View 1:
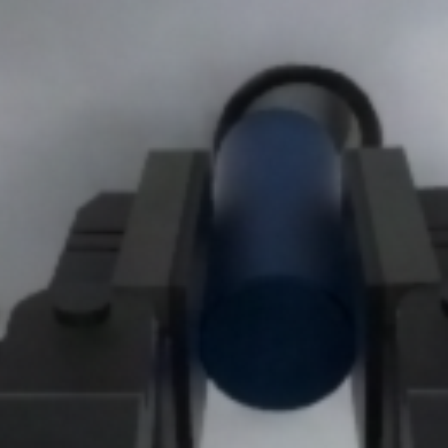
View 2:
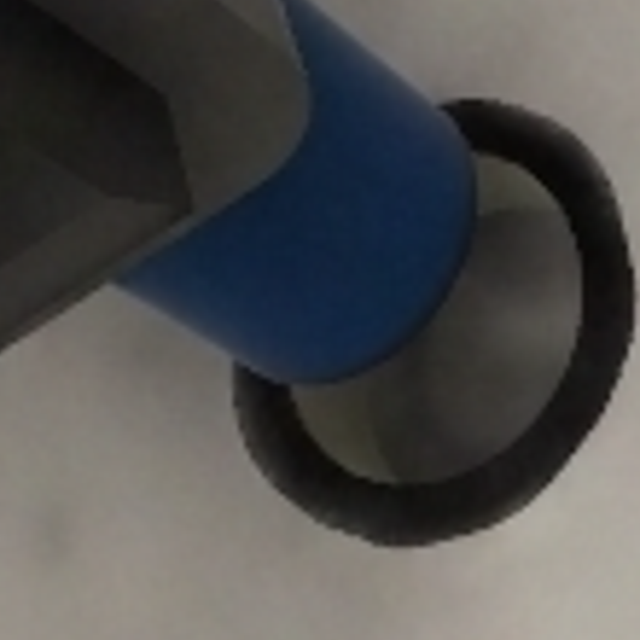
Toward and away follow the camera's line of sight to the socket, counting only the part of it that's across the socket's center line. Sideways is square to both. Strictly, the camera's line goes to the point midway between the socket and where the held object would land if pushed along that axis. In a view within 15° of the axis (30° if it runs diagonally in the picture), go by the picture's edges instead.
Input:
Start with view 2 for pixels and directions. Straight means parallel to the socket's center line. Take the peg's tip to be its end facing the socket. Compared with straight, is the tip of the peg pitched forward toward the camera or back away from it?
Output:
The tip is pitched forward toward the camera.

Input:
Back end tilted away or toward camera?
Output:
away

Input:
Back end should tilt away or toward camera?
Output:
toward

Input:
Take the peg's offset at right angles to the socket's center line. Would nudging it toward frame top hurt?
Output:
Yes

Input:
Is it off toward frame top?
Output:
Yes

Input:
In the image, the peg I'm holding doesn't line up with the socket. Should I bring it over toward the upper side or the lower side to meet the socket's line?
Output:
lower

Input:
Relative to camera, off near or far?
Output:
Far
